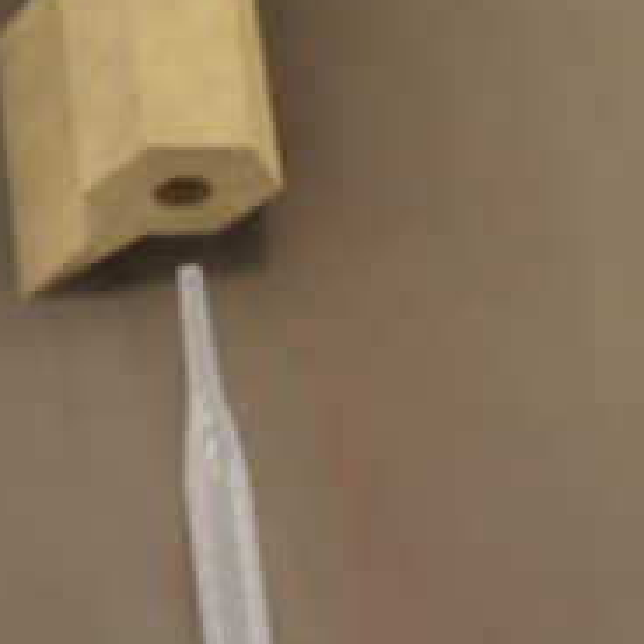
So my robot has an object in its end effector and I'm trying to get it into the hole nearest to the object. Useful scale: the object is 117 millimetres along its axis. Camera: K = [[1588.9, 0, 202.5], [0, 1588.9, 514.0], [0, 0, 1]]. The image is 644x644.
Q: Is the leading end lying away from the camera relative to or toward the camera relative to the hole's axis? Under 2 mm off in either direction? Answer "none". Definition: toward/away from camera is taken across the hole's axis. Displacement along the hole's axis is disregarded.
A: none
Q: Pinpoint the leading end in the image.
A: (189, 269)
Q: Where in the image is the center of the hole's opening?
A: (183, 192)
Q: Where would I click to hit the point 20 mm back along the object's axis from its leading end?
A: (209, 427)
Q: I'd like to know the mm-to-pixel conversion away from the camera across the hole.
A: 4.0
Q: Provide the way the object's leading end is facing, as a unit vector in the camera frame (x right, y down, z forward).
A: [-0.12, -0.95, 0.28]
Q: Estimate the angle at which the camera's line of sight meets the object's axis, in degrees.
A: 64.9
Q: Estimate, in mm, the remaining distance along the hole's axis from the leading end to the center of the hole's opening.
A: 10.3 mm
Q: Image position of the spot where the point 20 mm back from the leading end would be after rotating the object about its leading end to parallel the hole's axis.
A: (209, 426)
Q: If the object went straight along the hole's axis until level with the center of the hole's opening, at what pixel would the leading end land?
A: (179, 192)
